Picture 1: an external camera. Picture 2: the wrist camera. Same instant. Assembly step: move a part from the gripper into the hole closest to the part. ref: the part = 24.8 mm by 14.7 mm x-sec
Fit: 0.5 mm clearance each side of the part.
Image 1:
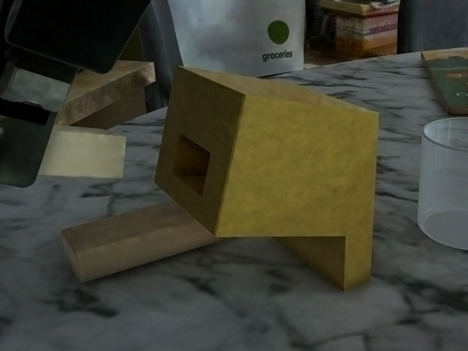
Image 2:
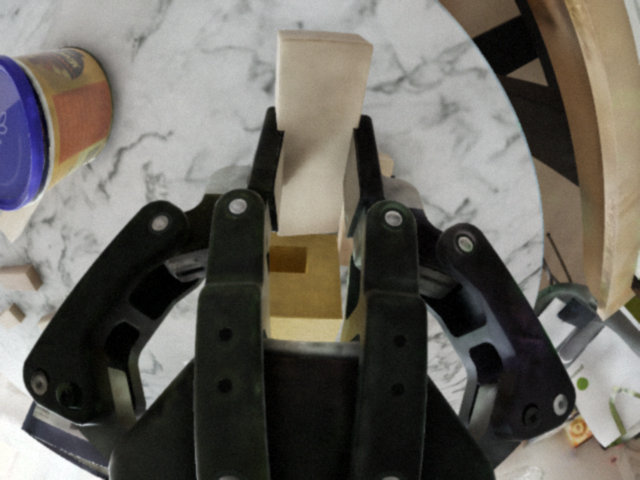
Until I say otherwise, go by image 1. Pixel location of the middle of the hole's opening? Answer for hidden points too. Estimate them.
(190, 163)
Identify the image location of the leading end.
(112, 152)
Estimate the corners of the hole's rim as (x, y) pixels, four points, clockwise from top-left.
(179, 133), (210, 153), (201, 196), (172, 173)
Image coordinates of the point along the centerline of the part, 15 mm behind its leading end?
(70, 150)
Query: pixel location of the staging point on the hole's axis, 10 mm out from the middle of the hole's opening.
(165, 161)
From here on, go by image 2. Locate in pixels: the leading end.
(305, 222)
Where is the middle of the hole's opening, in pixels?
(281, 258)
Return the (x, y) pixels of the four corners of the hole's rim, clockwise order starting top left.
(256, 244), (307, 247), (307, 273), (252, 271)
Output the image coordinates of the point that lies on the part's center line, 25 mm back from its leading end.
(309, 174)
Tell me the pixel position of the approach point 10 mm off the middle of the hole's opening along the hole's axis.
(280, 245)
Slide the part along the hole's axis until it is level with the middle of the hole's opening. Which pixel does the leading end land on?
(302, 258)
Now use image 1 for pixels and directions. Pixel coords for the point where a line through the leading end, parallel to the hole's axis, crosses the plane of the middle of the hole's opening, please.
(178, 157)
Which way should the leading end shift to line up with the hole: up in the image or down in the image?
Down
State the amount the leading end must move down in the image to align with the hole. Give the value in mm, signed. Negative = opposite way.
+2
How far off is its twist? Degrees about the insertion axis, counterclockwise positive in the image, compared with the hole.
+9
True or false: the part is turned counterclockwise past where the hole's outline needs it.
True
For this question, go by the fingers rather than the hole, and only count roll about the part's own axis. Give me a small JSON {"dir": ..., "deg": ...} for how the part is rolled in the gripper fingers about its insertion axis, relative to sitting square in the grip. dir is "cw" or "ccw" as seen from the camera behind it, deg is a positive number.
{"dir": "ccw", "deg": 10}
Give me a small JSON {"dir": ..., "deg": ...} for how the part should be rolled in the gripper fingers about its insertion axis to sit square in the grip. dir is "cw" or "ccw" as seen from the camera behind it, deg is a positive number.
{"dir": "cw", "deg": 10}
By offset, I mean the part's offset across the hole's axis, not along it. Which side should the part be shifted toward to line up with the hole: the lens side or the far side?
the lens side
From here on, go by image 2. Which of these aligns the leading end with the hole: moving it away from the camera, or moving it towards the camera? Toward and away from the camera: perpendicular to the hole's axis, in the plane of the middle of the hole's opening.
Towards
